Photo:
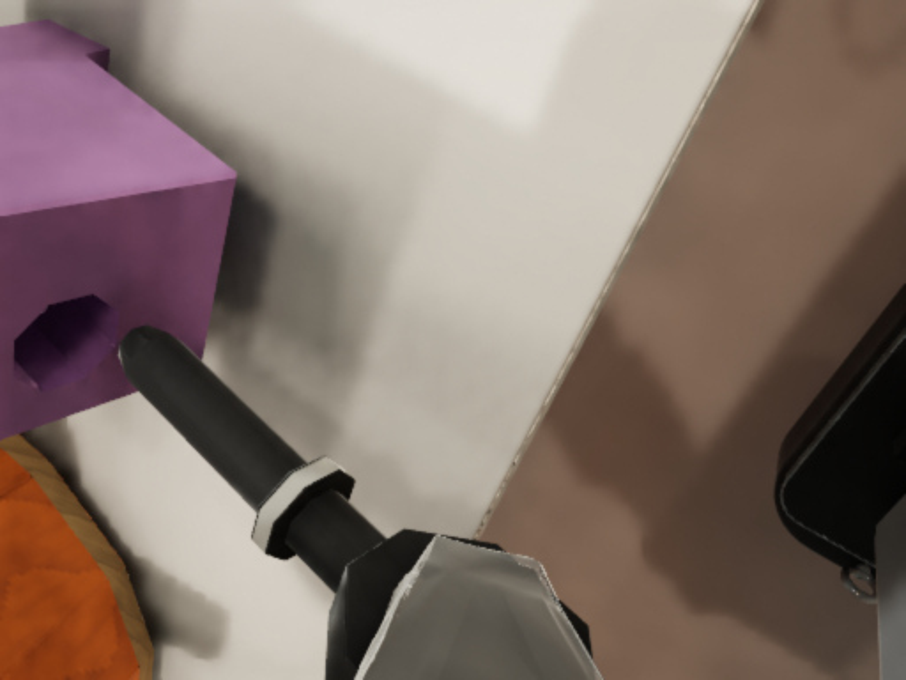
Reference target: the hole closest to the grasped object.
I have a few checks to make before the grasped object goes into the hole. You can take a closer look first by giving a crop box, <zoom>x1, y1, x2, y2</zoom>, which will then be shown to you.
<zoom>0, 190, 430, 620</zoom>
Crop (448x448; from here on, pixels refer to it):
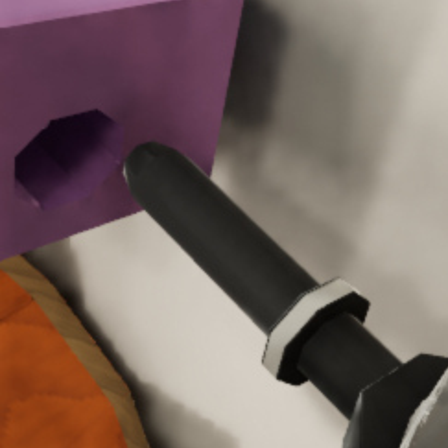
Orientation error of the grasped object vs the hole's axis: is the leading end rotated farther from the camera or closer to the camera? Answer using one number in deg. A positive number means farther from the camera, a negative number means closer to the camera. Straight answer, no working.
-0.1
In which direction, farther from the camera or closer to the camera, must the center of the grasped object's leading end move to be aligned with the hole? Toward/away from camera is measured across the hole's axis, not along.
closer
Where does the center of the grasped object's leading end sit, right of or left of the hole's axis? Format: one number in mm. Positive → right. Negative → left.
5.6
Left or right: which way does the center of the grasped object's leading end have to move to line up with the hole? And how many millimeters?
5.6 mm left
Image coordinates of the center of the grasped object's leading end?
[141, 158]
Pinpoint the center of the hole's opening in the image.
[70, 160]
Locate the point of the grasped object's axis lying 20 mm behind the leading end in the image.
[251, 267]
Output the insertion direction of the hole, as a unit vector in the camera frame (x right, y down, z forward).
[-0.72, -0.56, 0.41]
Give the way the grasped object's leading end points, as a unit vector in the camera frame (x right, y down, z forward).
[-0.72, -0.56, 0.41]
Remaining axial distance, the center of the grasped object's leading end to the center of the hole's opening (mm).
3.8 mm
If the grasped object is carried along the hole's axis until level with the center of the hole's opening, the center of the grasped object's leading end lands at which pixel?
[122, 139]
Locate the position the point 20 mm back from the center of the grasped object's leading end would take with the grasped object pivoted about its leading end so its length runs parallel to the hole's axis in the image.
[252, 265]
